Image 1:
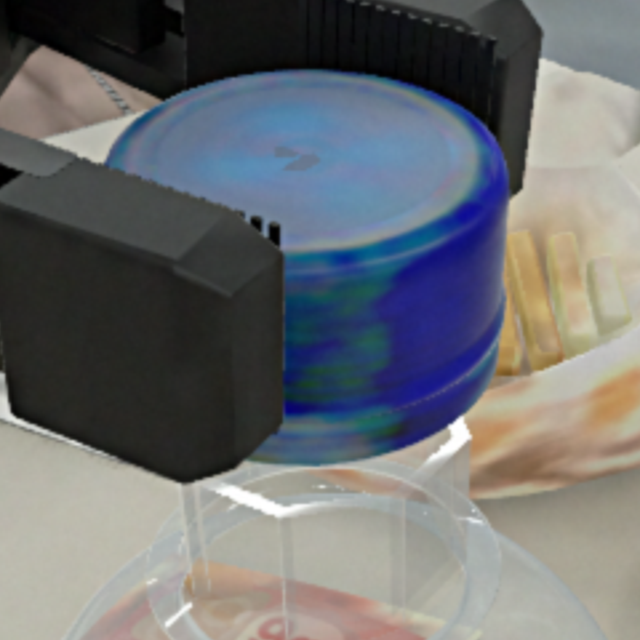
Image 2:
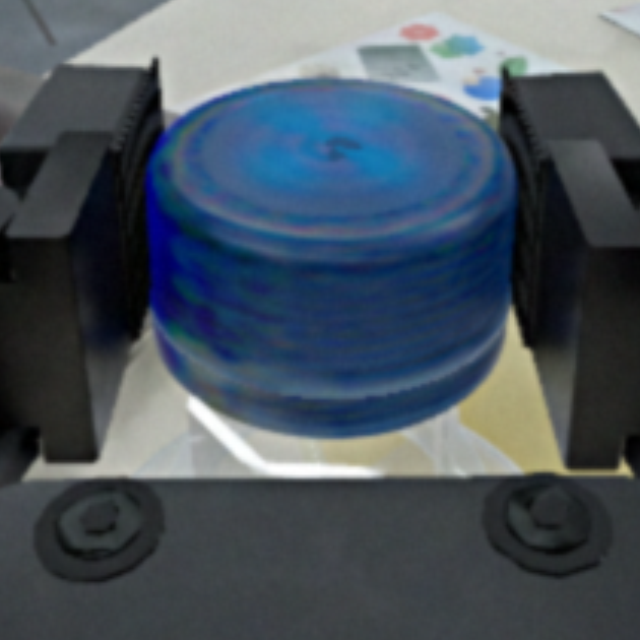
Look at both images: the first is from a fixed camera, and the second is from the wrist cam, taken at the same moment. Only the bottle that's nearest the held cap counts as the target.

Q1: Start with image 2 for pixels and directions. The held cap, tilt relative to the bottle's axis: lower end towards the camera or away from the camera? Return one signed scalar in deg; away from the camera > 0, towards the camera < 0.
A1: -3

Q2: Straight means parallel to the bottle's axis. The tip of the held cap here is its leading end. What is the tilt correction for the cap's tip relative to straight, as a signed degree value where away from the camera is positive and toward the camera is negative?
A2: +3°

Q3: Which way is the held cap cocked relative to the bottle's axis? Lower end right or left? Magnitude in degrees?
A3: Left, 1°

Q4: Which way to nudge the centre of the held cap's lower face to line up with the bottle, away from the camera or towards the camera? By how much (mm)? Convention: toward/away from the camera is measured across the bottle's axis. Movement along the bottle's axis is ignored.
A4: 0 mm

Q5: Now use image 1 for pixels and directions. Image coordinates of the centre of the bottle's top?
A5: (315, 423)

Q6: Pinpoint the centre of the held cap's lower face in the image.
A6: (305, 348)

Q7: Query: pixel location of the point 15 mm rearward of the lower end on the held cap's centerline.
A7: (303, 181)

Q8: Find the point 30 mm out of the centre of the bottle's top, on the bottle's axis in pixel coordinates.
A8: (300, 80)

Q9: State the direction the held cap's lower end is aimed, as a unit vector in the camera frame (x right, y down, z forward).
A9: [0.02, 0.70, 0.71]

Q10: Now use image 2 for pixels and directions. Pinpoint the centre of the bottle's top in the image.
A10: (326, 373)

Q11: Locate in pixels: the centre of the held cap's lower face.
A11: (329, 314)

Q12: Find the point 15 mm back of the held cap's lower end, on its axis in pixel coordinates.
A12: (332, 168)

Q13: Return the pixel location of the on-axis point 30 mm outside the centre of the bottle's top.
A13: (323, 91)

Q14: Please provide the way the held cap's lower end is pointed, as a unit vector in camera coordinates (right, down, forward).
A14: [-0.02, 0.91, 0.42]

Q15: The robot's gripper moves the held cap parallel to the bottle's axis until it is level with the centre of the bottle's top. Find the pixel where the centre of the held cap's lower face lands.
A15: (329, 376)

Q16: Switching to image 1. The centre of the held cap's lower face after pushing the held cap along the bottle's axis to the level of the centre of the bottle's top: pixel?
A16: (308, 423)

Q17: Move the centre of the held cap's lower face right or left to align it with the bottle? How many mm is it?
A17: Right, 1 mm
